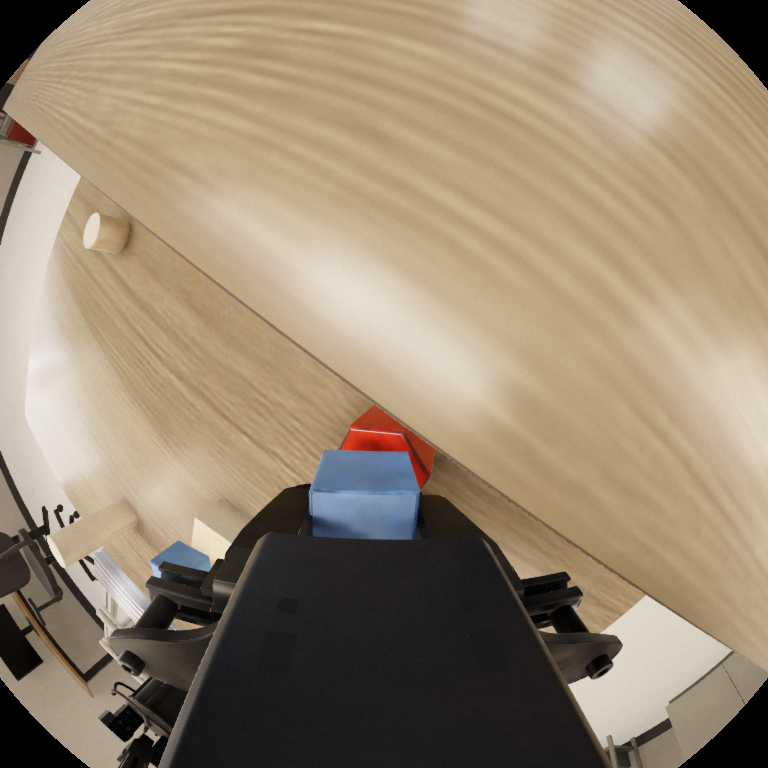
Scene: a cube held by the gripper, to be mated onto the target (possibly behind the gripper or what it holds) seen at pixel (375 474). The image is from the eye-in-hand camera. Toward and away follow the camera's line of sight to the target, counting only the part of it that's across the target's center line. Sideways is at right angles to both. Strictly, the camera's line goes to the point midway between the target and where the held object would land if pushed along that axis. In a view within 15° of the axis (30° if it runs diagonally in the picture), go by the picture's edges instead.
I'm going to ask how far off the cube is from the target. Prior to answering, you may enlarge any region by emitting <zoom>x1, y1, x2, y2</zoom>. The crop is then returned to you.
<zoom>280, 390, 460, 570</zoom>
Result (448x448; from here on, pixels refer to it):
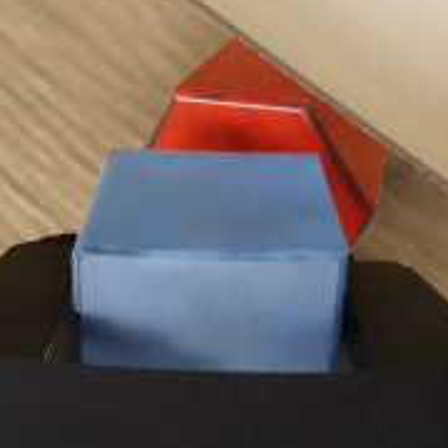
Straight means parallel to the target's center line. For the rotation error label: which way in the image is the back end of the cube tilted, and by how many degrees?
Right, 13°
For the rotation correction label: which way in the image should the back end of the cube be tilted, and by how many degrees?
Left, 13°
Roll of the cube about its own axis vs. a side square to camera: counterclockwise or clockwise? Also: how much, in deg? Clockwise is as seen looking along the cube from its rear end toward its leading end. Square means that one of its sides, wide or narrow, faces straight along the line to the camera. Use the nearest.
1 degree clockwise
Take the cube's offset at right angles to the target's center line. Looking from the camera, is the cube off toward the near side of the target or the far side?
Near side
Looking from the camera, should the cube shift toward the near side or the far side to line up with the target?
Far side
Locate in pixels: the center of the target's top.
(238, 209)
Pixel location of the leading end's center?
(209, 250)
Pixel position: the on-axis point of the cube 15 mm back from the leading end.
(208, 305)
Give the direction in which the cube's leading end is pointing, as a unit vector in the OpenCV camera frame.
[-0.05, -0.15, 0.99]
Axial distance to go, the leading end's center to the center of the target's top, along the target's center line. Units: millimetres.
18.3 mm
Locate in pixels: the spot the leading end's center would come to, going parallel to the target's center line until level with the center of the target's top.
(239, 200)
